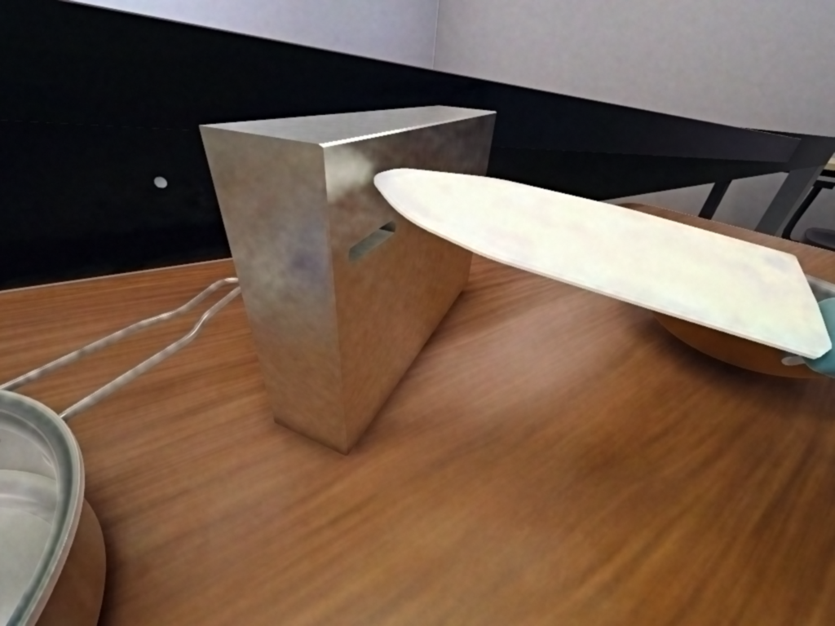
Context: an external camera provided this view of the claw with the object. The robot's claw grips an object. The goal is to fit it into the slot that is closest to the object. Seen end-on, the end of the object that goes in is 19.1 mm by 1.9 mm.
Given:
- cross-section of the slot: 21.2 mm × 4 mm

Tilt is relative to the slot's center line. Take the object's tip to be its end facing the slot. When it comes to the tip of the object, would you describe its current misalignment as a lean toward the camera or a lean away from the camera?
Toward

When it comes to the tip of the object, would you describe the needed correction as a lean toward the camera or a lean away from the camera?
Away

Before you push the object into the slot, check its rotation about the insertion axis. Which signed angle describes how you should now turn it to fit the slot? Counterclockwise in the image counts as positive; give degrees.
-18°

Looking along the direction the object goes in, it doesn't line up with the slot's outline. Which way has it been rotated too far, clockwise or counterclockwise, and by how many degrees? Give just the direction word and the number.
counterclockwise 18

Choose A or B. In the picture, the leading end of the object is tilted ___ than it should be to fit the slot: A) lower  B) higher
B

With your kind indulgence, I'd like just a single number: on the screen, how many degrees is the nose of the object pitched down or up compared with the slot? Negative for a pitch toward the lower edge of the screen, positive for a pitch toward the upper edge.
+6°

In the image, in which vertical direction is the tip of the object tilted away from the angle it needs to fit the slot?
Up

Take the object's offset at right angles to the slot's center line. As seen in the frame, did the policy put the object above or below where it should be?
Above

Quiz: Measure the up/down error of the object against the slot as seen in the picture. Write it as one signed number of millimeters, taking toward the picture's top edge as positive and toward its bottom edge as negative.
+12.6 mm

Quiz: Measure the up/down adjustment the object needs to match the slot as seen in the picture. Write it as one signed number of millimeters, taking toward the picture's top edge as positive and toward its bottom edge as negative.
-12.6 mm

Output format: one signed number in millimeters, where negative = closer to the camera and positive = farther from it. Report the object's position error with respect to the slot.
-6.3
